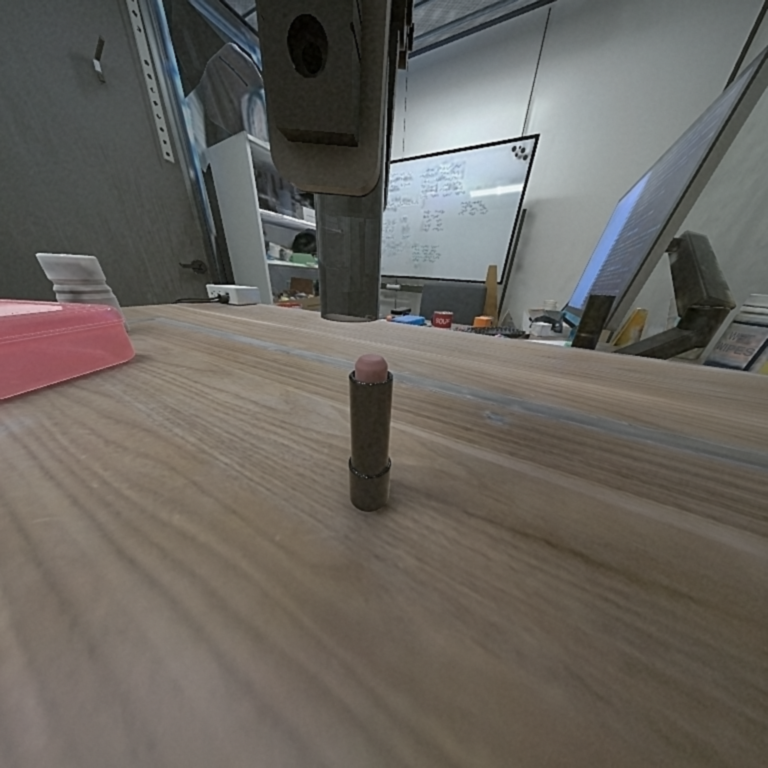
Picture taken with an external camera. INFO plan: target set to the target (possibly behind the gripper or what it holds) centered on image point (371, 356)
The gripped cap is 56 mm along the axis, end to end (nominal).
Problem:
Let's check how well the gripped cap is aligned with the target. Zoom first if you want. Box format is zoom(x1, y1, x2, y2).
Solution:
zoom(290, 160, 510, 380)
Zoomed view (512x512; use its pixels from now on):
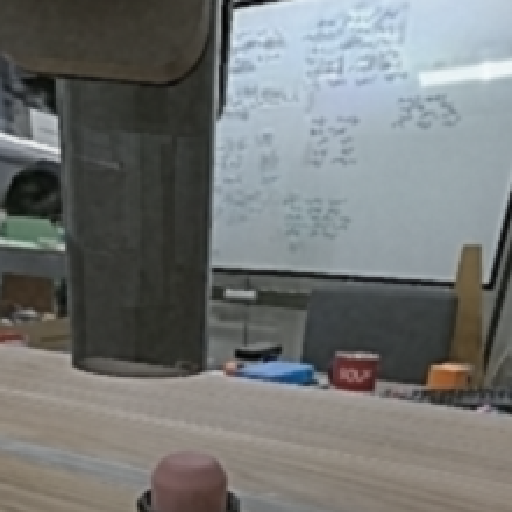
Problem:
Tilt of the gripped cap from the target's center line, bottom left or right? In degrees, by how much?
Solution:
1° left
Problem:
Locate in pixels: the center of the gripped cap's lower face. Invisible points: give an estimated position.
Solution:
[140, 366]
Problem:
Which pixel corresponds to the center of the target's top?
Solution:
[189, 458]
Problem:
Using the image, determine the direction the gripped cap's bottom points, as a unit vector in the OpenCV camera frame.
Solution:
[-0.05, 0.91, 0.42]
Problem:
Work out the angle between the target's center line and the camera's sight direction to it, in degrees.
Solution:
71
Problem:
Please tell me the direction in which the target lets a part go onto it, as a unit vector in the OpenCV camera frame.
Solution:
[-0.04, 0.90, 0.43]
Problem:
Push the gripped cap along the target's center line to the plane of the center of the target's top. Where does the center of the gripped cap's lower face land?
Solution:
[142, 455]
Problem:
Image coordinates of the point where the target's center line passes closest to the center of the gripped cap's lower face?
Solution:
[191, 369]
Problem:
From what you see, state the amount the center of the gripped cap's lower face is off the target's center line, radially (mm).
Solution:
7.1
